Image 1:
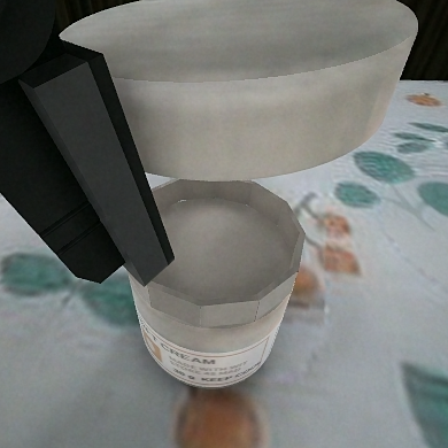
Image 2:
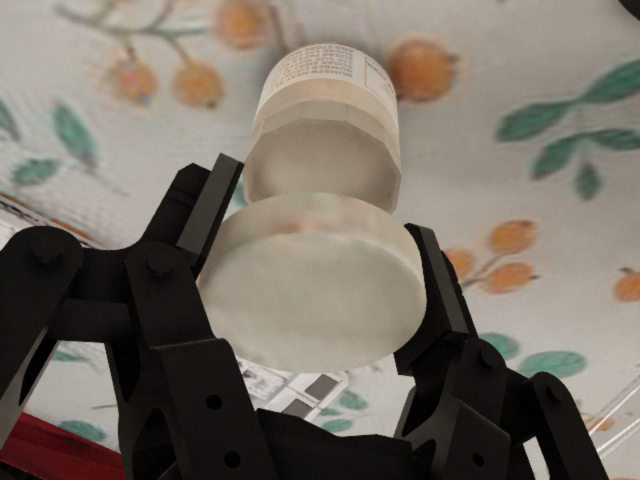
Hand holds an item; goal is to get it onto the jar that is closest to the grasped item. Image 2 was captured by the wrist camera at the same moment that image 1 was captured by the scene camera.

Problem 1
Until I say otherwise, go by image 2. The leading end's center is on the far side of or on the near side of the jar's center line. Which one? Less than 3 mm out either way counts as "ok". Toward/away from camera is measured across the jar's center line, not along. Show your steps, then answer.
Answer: Image 2: leading end at [312, 274], jar at [320, 187]
Image 1: leading end at [219, 91], jar at [210, 224]
Let g be the gap along the axis, d the offset away from image 2's camera, and s the offset to the right in image 2
s ≈ 0.1 mm
In image 2 it looks 21.9 mm out along the axis: 0.62 g + 0.78 d = 21.9
In image 1 it looks 0.6 mm across the axis (right is positive): -0.93 d - 0.36 s = 0.6
Solving: g = 36.2 mm, d = -0.7 mm
=> ok
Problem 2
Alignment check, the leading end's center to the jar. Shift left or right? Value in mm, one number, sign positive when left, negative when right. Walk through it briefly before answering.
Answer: Leading end at [312, 274], jar at [320, 187]
Gap along the axis ≈ 36.1 mm
Pushed straight on, it lands at [321, 186]
Its miss has a component of 0.4 px right
Scale that way ≈ 3.31 px/mm
Offset = 0.4 / 3.31 = 0.1 mm
=> 0.1
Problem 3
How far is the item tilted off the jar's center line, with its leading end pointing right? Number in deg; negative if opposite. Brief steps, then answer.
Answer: Leading end at [312, 274]
10 mm back along its center line: [311, 305]
If it were straight, that would be at [309, 304]
The difference has a component of 2.6 px right
At about 4.15 px/mm, that's 2.6 / 4.15 = 0.6 mm
Its rear end leans asin(0.6 / 10) = 3° that way, so its leading end points left
=> -3
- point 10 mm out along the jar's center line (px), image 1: [211, 195]
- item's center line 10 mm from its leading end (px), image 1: [220, 33]
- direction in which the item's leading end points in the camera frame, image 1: [0.09, 0.73, 0.67]
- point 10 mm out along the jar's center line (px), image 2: [318, 209]
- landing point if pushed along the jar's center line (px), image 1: [212, 225]
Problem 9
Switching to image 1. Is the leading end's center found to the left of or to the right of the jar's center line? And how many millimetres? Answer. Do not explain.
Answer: 0.6 mm right
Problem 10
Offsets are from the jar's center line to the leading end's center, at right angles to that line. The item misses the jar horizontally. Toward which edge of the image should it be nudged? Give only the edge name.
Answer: left
